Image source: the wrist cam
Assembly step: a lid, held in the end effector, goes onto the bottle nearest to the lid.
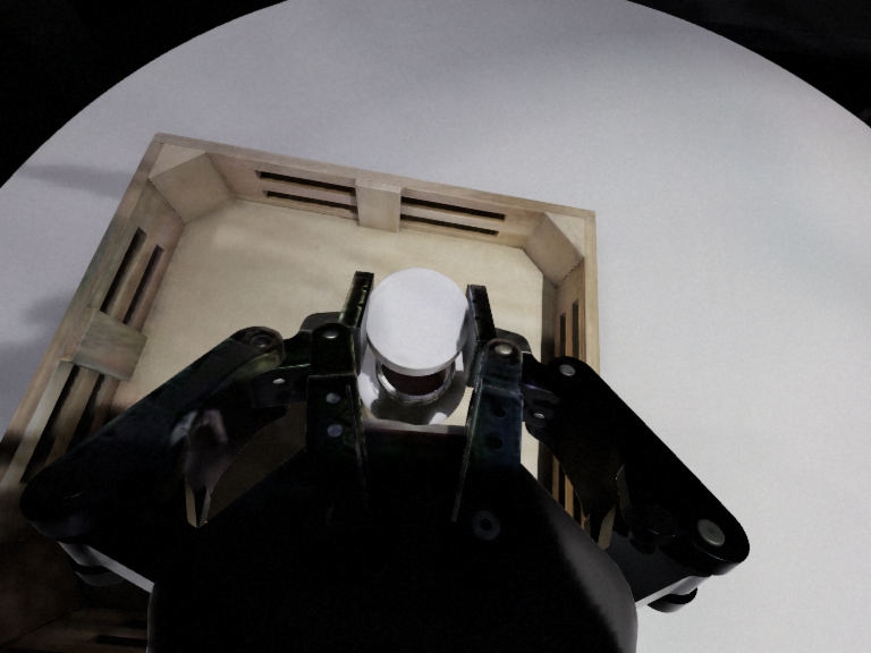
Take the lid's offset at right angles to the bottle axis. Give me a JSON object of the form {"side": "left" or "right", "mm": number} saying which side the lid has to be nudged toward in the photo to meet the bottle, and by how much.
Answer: {"side": "right", "mm": 3}
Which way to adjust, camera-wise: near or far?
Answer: Near.
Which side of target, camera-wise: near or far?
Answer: Far.
